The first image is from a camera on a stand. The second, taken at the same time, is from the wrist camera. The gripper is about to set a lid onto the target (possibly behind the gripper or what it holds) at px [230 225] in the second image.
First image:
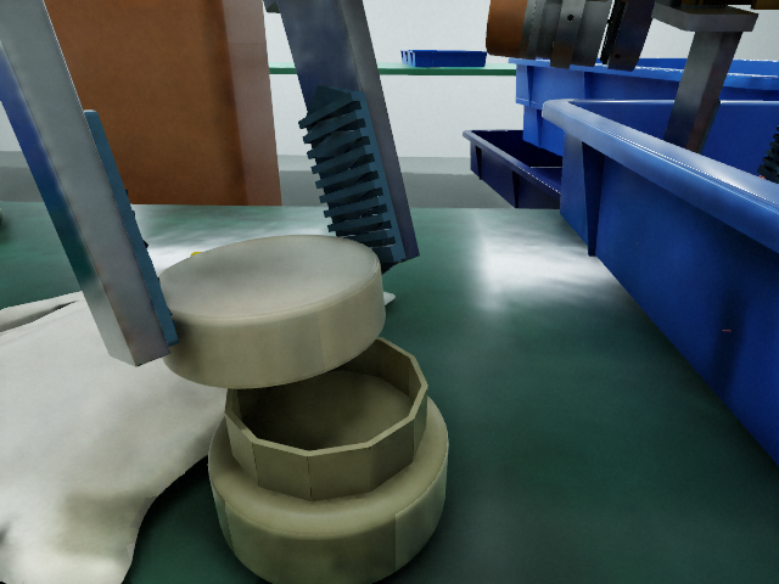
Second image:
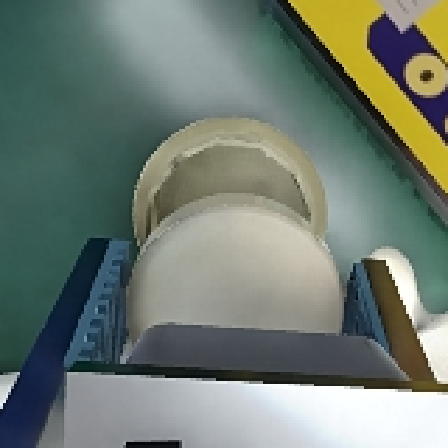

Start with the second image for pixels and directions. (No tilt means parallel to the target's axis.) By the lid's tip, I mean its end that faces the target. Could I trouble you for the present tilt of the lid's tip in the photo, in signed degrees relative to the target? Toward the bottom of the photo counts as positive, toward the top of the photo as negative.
-4.6°

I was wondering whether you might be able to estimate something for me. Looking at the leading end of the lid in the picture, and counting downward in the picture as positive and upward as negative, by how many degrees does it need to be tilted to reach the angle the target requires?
+4.6°

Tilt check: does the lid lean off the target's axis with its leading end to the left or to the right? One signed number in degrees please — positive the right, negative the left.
-0.9

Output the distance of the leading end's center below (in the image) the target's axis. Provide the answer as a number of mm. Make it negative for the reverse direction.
16.0

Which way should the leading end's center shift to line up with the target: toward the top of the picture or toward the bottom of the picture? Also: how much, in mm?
16.0 mm up
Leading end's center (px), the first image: [277, 327]
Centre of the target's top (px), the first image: [327, 381]
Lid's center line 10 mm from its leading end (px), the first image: [271, 289]
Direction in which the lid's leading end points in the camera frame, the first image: [0.06, 0.91, 0.41]
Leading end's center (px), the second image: [235, 291]
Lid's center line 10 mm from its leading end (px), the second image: [236, 306]
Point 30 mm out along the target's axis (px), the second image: [229, 247]
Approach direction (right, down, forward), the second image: [-0.06, -0.23, 0.97]
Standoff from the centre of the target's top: 8.7 mm
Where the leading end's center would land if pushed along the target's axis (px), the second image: [235, 283]
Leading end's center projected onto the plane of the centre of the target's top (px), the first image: [281, 357]

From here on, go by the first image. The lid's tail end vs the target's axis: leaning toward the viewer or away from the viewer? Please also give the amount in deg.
3.1° away

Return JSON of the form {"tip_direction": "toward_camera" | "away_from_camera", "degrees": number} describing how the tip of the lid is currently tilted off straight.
{"tip_direction": "toward_camera", "degrees": 3.1}
